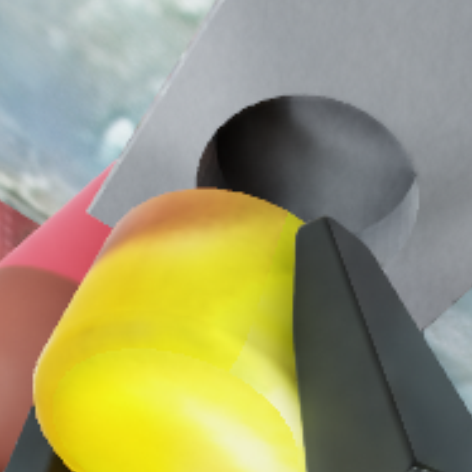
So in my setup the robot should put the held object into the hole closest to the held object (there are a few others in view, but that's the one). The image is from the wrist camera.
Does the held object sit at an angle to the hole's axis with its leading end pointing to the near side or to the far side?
Near side
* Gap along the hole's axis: 28.2 mm
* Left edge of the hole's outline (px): (196, 170)
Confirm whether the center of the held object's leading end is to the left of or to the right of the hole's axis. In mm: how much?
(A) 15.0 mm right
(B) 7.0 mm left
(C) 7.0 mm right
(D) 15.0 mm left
B
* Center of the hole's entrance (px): (304, 199)
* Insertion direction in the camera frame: [0.18, -0.63, 0.76]
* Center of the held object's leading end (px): (228, 290)
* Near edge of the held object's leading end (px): (253, 189)
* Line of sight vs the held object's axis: 42°
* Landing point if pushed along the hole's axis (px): (262, 182)
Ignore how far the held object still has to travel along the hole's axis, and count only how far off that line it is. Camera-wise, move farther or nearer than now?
Farther
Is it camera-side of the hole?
Yes.
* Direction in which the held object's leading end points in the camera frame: [0.22, -0.66, 0.72]
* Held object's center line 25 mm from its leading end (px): (176, 432)
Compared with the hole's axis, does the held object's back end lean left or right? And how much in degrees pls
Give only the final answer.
Left, 2°
